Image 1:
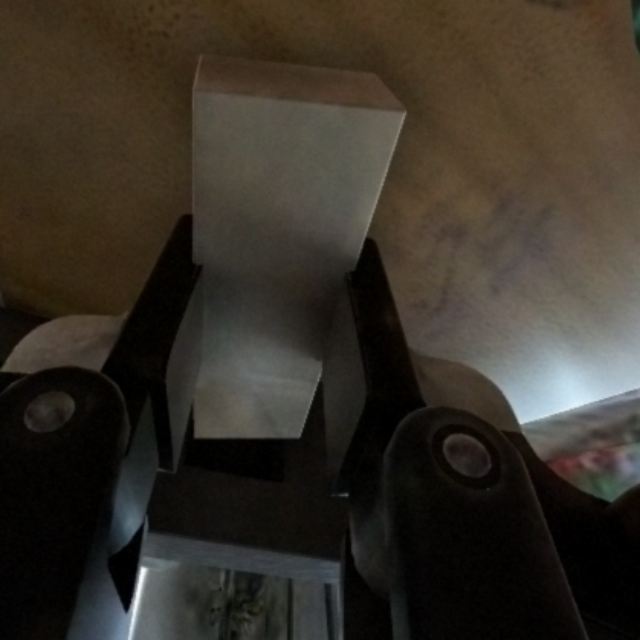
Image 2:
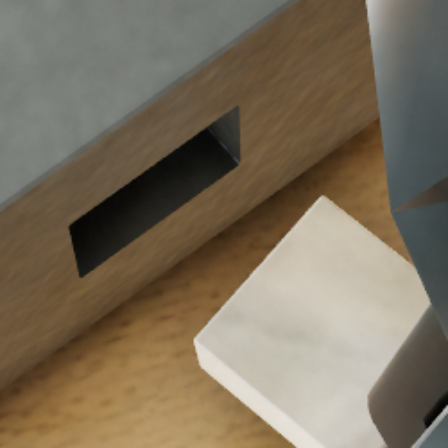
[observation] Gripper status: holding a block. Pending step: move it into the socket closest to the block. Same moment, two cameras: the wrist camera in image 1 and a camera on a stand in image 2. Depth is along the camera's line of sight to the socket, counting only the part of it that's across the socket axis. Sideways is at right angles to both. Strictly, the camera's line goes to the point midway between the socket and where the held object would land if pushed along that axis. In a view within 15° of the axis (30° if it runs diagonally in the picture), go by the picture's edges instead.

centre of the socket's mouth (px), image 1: (238, 442)
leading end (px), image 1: (246, 411)
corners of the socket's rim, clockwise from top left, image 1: (195, 403), (286, 422), (283, 483), (183, 464)
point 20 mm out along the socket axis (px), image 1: (259, 409)
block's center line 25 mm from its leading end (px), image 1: (257, 343)
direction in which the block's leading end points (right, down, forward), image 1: [-0.11, 0.74, 0.66]
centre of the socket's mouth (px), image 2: (157, 193)
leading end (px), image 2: (259, 281)
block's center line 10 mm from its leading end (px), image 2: (320, 331)
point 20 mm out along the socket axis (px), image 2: (254, 305)
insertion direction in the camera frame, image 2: [-0.58, -0.72, 0.38]
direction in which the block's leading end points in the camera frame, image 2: [-0.73, -0.62, 0.28]
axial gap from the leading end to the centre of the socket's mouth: 18 mm
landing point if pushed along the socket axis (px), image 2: (173, 182)
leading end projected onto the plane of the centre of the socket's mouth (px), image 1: (229, 440)
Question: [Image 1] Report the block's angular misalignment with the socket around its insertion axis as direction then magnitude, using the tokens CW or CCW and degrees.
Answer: CCW 7
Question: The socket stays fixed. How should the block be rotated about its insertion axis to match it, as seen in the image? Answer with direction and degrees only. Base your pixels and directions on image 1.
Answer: clockwise 7 degrees
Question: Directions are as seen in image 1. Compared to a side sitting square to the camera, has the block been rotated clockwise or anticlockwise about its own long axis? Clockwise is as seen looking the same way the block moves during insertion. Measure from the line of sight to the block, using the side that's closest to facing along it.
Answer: anticlockwise
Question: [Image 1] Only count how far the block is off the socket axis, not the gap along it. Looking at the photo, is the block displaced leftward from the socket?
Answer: Yes
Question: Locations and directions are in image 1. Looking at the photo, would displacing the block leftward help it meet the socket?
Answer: No
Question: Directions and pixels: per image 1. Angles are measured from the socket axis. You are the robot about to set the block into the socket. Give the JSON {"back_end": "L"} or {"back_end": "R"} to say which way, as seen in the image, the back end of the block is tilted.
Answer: {"back_end": "L"}
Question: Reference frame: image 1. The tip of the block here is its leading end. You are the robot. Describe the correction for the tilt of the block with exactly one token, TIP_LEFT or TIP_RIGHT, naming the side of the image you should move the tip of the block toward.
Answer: TIP_LEFT
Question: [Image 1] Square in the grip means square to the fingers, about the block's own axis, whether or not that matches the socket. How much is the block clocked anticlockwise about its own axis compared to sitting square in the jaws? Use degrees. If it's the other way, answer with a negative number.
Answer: 8
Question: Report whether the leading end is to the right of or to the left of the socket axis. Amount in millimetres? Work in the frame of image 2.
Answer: 2 mm right
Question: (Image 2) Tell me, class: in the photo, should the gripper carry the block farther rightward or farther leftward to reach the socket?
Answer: It should carry it farther leftward.
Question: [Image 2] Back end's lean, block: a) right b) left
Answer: a
